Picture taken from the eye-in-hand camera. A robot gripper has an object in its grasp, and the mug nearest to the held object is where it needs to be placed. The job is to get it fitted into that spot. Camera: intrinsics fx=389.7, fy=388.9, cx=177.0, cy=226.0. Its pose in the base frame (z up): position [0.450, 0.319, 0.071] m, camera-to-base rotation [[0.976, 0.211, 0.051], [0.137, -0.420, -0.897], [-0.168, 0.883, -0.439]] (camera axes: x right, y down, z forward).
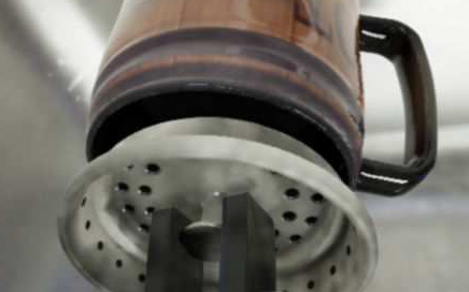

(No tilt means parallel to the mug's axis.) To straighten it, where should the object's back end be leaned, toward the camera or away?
It should be leaned away from the camera.
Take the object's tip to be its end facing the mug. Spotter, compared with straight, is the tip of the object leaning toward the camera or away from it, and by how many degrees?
Away from the camera, 11°
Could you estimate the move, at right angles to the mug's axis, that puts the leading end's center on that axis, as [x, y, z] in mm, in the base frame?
[-0.5, -6.3, 0.0]
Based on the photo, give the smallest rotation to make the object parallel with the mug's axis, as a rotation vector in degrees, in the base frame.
[11, 1, 0]
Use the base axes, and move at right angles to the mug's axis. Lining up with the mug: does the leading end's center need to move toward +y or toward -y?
-y
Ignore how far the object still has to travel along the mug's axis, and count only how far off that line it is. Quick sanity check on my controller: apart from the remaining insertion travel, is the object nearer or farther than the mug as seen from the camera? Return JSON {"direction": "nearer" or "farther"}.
{"direction": "nearer"}
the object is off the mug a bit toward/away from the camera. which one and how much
toward, 6 mm
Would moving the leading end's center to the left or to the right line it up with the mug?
Left
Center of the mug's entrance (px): (214, 186)
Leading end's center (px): (216, 201)
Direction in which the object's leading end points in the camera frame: [0.16, -0.78, 0.60]
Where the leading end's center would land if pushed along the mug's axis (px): (220, 176)
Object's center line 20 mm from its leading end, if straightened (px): (207, 262)
